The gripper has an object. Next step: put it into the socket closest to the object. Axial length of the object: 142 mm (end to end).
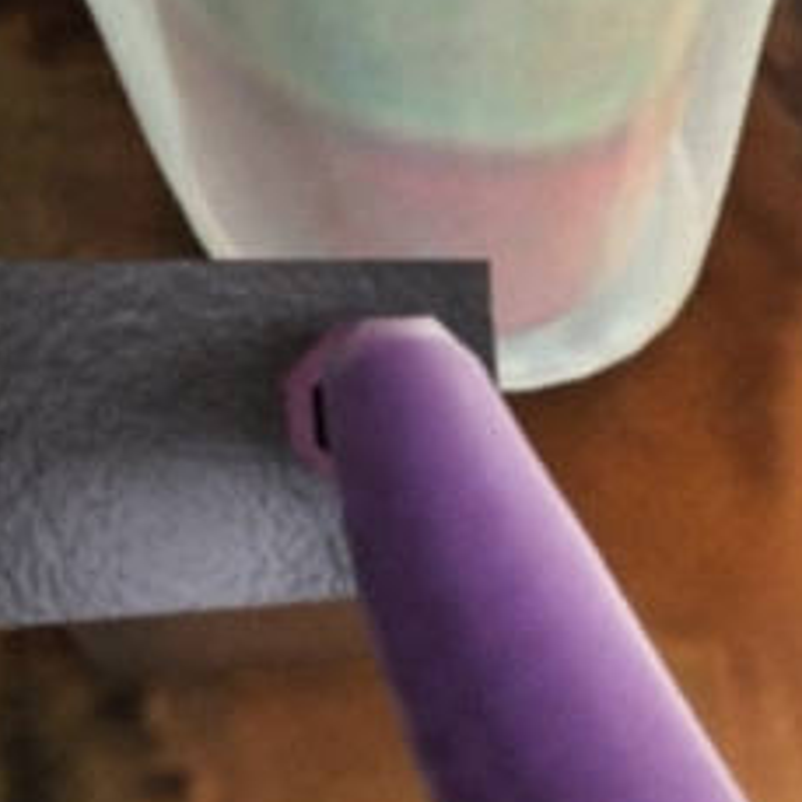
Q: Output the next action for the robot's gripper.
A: Tilt the object's rear end 7° left and 22° toward the top of the picture, pivoting on its leading end. Shift the object 3 mm left and 1 mm toward the bottom of the picture. Then push it straight in.
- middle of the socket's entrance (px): (371, 409)
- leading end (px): (403, 392)
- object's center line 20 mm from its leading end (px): (445, 500)
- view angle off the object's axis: 21°
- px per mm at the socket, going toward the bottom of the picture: 12.3
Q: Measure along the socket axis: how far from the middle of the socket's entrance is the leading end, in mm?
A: Can't tell exactly from nearly end-on: probably 0 to 11 mm. A look from the side would settle it.
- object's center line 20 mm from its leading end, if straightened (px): (398, 378)
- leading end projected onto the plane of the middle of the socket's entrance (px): (403, 394)
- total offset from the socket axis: 3 mm
